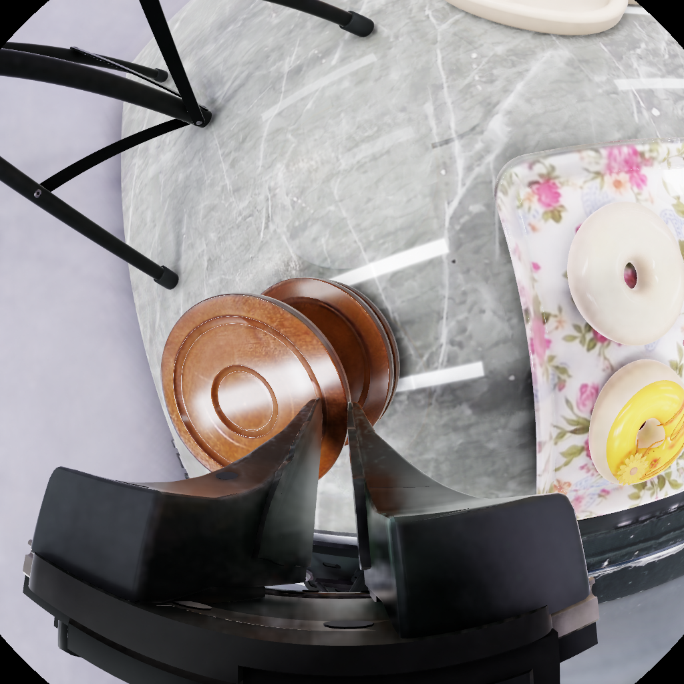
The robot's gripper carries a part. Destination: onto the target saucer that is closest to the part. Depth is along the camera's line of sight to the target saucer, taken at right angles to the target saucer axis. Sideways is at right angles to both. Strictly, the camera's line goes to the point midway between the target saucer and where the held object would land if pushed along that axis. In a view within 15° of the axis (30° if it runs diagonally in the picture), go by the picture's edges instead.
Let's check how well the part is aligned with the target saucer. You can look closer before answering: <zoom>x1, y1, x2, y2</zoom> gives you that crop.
<zoom>140, 170, 520, 550</zoom>
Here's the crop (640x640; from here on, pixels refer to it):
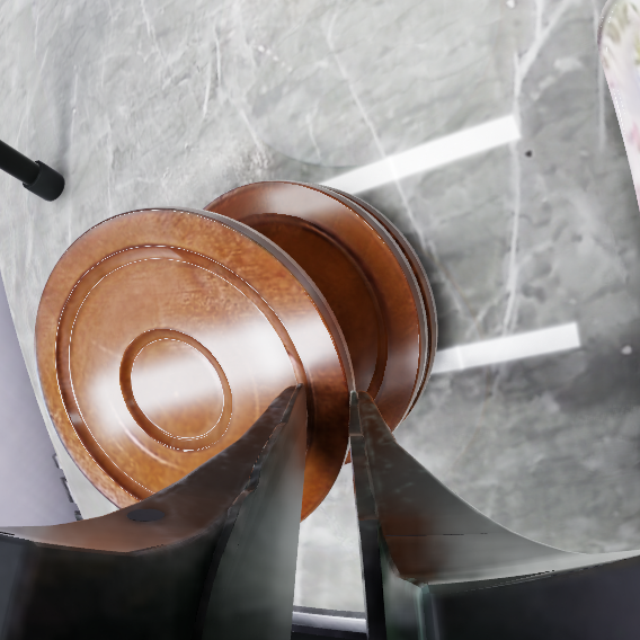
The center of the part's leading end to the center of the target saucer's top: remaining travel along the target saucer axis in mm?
41.2 mm
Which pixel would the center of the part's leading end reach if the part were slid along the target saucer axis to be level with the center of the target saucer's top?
[255, 349]
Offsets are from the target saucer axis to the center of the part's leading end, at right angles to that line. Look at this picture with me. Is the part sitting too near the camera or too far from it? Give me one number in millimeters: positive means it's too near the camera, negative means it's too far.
-10.7 mm
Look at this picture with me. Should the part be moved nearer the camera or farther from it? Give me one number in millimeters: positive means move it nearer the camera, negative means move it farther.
+10.7 mm
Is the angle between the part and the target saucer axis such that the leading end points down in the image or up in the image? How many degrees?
up, 6°
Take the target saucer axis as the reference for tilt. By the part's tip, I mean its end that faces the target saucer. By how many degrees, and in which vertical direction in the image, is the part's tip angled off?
6° up
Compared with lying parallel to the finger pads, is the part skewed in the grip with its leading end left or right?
right
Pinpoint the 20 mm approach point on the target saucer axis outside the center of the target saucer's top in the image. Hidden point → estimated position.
[242, 348]
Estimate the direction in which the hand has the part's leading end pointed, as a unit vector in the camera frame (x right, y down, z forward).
[0.21, -0.19, 0.96]
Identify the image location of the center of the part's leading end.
[184, 383]
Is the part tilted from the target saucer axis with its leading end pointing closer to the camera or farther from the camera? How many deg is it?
farther, 11°
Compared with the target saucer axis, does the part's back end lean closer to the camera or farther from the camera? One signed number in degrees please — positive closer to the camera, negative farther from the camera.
11
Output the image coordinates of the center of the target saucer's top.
[273, 334]
